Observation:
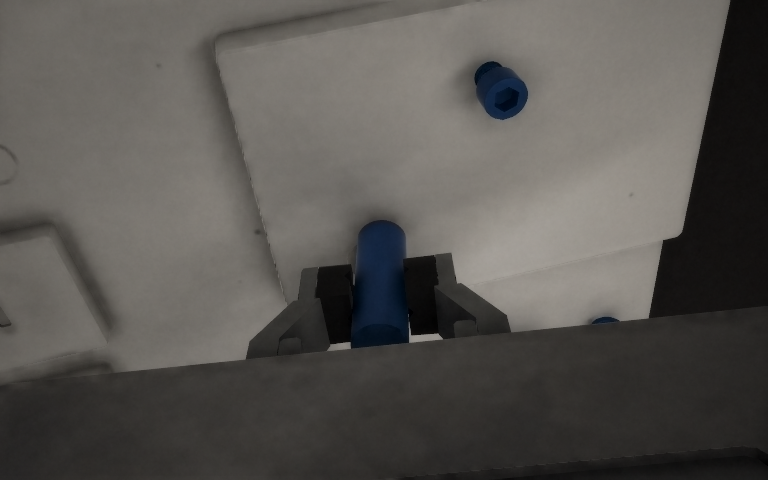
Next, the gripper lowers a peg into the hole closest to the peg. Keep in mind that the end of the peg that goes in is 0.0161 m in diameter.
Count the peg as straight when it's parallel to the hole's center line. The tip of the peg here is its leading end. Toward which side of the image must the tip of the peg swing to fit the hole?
Left

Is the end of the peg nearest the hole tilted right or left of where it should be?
right

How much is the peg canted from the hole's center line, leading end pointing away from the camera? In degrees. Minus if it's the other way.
5.6

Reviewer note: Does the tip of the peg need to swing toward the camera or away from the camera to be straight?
The tip needs to swing 5.6° toward the camera.

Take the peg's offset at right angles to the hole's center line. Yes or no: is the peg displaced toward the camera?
Yes

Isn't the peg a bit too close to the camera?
Yes

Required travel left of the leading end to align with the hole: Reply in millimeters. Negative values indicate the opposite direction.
5

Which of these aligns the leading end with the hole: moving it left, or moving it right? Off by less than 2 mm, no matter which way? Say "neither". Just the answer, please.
Left

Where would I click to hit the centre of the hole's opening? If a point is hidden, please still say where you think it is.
[371, 258]

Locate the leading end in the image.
[381, 239]

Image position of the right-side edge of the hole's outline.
[394, 251]

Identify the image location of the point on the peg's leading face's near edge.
[376, 219]

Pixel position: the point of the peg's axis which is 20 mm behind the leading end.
[381, 277]

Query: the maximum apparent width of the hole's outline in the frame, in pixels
49 px

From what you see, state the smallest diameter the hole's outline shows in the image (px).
37 px

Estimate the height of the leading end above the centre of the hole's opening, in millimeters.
3 mm

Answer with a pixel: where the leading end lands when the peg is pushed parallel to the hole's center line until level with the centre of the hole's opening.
[379, 233]

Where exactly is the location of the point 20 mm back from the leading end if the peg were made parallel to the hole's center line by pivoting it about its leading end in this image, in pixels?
[395, 278]
